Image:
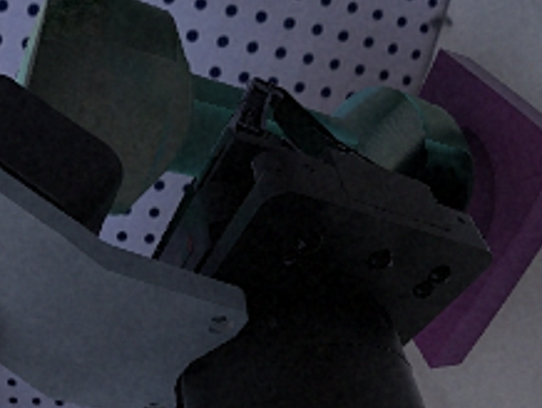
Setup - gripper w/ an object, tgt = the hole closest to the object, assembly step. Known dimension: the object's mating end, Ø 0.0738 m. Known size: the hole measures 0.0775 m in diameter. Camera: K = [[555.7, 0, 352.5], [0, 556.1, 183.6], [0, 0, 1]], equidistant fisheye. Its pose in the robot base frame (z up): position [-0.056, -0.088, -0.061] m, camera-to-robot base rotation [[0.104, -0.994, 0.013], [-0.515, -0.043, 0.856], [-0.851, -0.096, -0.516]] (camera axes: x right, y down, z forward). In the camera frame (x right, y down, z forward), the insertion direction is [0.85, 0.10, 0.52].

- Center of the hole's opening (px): x=440, y=198
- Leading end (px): x=422, y=183
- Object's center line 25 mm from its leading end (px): x=386, y=174
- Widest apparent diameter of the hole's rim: 155 px
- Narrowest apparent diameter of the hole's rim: 100 px
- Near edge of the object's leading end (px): x=474, y=189
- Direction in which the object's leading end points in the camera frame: [0.75, 0.17, 0.64]
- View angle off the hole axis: 50°
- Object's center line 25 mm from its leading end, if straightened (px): x=380, y=178
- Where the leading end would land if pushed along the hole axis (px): x=442, y=186
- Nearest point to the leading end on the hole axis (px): x=420, y=196
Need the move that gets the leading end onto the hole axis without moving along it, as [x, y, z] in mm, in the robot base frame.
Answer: [-6.4, 0.5, 0.0]
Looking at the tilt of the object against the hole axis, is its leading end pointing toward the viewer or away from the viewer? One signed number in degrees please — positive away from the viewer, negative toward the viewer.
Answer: 9
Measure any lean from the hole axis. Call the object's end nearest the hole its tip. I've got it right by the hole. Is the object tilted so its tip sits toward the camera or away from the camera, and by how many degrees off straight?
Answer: Tip away from the camera, 9°
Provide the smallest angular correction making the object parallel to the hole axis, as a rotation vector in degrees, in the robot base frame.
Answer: [-9, -5, 0]
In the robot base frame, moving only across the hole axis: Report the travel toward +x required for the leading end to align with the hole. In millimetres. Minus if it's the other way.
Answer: -6.4
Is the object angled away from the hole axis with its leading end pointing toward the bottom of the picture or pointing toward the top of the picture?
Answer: Down
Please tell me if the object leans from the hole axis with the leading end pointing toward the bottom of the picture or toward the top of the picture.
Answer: Down
